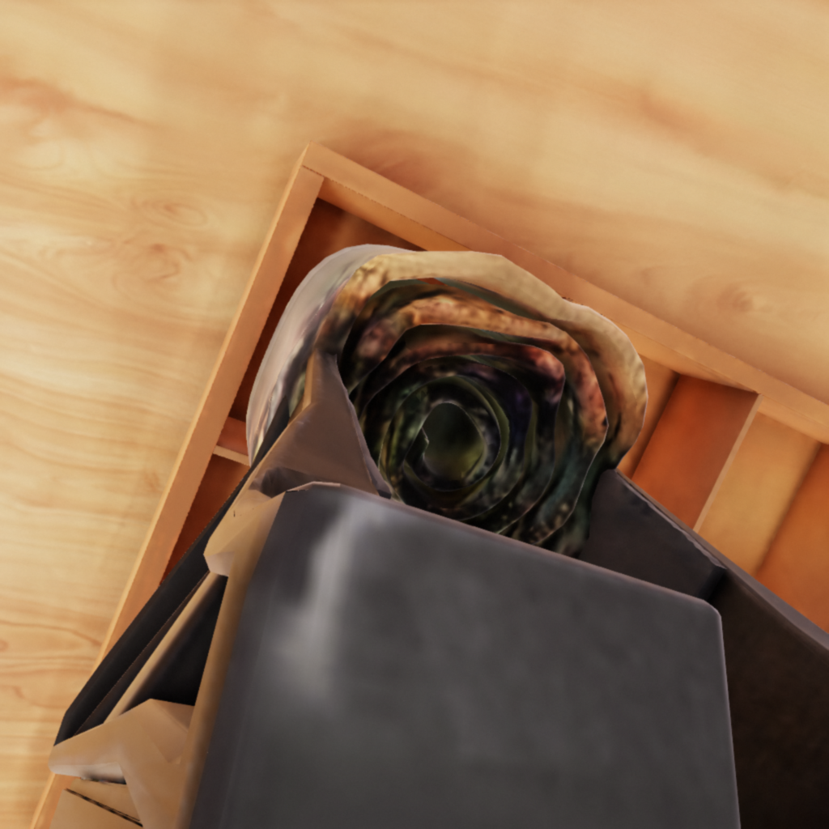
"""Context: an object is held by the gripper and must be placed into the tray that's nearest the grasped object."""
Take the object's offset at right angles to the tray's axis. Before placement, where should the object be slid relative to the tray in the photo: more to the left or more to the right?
It should be slid more to the right.
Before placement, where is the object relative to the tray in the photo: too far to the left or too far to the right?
It's too far to the left.
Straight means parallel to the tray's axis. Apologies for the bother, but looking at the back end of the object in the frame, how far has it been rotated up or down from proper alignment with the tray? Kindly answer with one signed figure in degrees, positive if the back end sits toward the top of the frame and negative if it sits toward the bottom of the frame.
-4°
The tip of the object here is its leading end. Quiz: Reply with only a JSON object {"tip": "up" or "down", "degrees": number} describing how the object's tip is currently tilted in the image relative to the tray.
{"tip": "up", "degrees": 4}
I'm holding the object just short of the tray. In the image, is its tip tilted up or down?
Up
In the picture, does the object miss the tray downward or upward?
It misses downward in the picture.
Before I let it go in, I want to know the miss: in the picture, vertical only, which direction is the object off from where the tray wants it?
Down
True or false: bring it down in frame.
False
